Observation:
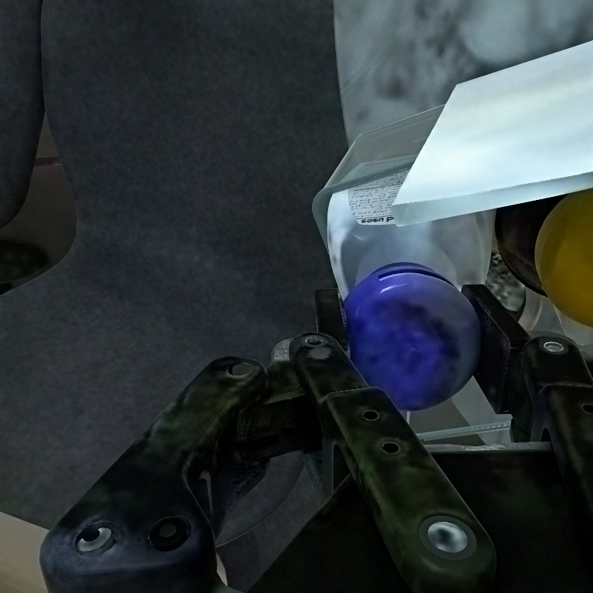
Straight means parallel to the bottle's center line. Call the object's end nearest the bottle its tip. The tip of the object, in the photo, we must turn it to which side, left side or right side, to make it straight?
right
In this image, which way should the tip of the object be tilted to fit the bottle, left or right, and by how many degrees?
Right, 12 degrees
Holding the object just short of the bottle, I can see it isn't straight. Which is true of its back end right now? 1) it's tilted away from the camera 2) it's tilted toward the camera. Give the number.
2
